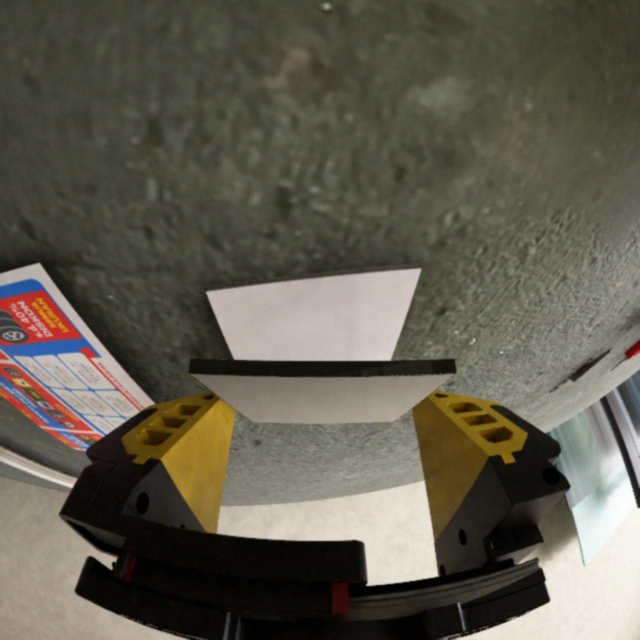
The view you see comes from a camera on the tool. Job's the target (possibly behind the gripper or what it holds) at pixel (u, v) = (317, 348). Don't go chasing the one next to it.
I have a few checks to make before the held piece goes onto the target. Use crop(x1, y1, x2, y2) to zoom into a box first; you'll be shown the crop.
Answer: crop(200, 190, 570, 560)
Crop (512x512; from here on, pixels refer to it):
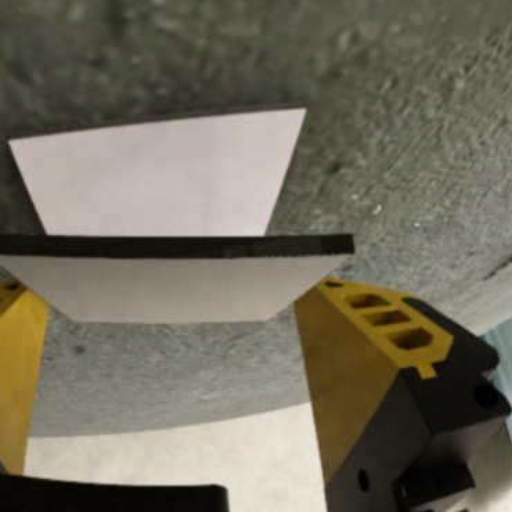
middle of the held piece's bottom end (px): (171, 286)
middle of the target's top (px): (162, 219)
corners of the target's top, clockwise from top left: (6, 139), (308, 108), (253, 263), (70, 287)
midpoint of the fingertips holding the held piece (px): (171, 292)
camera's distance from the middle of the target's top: 14.5 cm
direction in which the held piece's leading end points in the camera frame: [0.00, -0.89, 0.46]
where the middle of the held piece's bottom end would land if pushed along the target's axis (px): (160, 219)

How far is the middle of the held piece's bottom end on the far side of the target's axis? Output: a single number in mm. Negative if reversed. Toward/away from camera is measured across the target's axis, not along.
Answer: -0.1

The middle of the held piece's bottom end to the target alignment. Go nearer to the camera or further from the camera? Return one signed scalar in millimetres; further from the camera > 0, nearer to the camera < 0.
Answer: 0.1

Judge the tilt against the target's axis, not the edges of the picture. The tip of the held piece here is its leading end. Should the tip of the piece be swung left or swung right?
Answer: It should be swung left.

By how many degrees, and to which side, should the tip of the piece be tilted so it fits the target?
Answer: 9° to the left

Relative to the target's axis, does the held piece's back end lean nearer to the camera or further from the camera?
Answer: further

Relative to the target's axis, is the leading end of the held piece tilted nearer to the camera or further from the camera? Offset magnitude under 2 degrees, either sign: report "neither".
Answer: nearer

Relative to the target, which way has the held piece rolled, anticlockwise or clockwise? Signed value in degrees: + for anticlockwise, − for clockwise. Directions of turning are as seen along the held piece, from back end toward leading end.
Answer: 1

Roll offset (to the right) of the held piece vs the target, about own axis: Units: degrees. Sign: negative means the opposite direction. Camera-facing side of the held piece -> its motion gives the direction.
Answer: -1
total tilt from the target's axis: 13 degrees
